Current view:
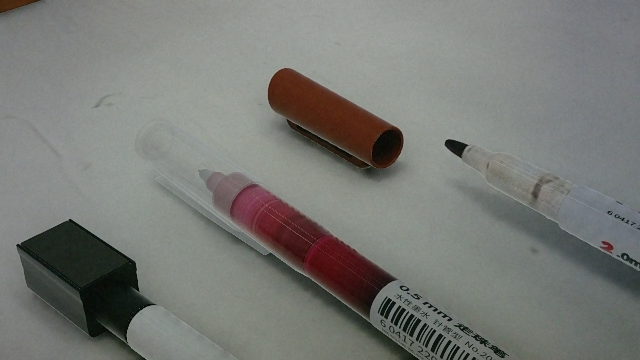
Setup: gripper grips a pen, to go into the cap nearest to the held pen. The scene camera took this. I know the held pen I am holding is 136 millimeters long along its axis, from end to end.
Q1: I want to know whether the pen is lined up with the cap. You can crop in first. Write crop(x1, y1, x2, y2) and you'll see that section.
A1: crop(260, 20, 530, 290)
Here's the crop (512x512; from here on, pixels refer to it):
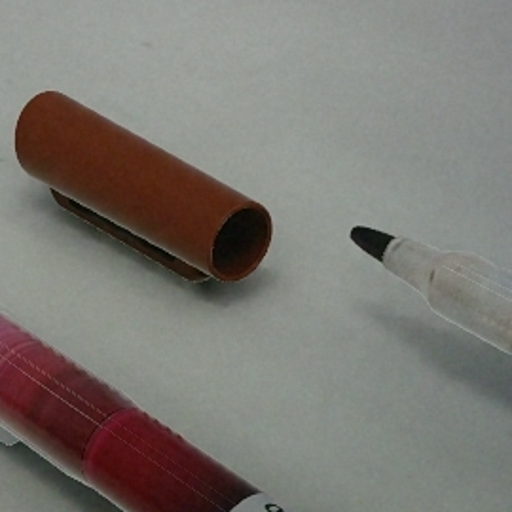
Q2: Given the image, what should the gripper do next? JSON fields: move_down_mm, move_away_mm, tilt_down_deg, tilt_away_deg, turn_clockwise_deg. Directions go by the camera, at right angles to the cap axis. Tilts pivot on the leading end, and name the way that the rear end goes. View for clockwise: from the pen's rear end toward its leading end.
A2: {"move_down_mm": 7.7, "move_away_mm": -2.3, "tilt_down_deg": 0, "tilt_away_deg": 0, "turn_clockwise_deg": 0}
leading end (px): (352, 231)
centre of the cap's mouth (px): (241, 243)
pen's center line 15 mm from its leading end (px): (444, 278)
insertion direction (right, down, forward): [-0.62, -0.39, 0.68]
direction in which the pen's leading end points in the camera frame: [-0.62, -0.39, 0.68]
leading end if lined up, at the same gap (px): (311, 282)
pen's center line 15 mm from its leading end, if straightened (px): (444, 279)
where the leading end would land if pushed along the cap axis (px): (281, 194)
